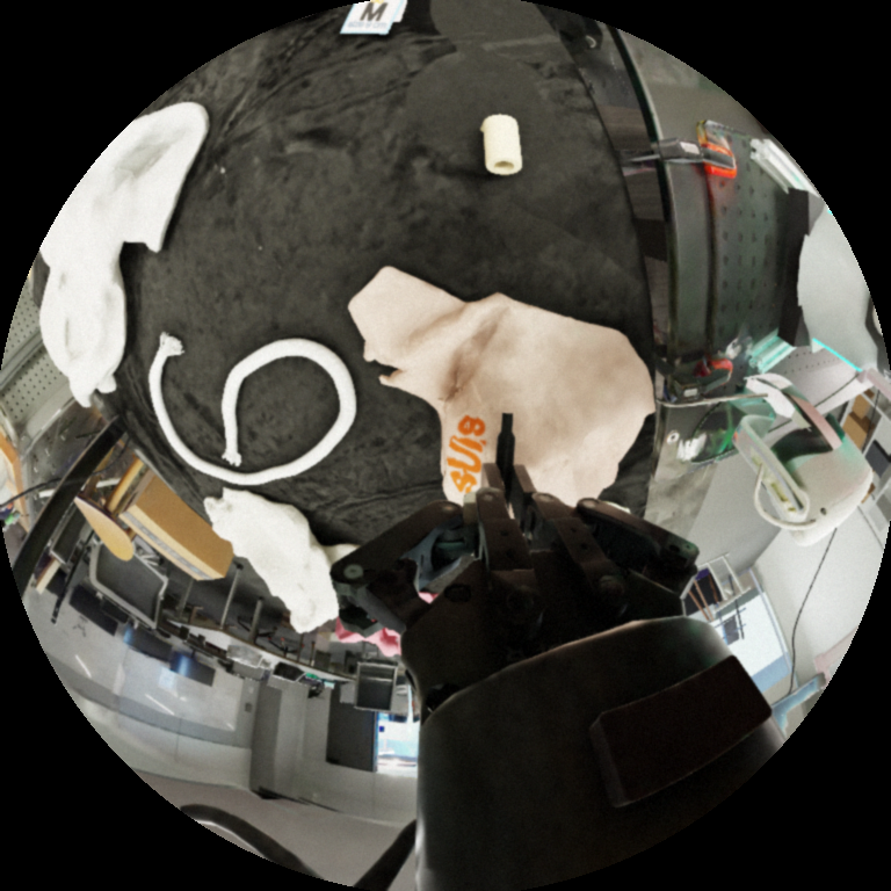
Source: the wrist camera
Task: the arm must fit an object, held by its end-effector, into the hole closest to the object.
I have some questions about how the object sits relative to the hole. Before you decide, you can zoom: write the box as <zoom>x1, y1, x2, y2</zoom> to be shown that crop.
<zoom>330, 30, 870, 570</zoom>
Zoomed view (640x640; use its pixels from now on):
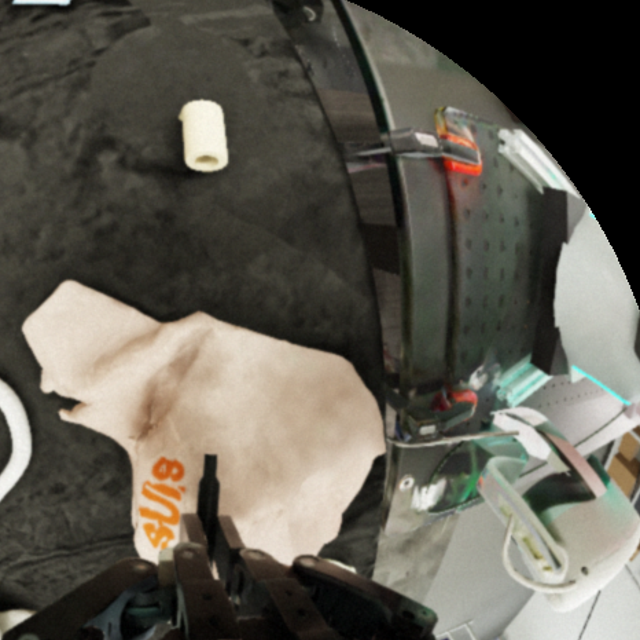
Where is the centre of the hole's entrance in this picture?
(206, 161)
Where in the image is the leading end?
(211, 453)
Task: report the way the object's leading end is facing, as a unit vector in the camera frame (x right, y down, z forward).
[0.01, -0.96, -0.27]
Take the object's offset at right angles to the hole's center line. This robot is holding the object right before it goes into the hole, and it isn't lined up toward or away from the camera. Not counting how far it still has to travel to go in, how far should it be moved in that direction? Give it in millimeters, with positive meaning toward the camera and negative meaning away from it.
-6.3 mm
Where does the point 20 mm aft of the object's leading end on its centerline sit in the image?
(208, 497)
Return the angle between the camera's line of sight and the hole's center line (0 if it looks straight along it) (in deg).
57
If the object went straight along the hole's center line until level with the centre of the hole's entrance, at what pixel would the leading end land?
(206, 154)
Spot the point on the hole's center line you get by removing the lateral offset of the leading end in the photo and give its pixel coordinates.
(210, 450)
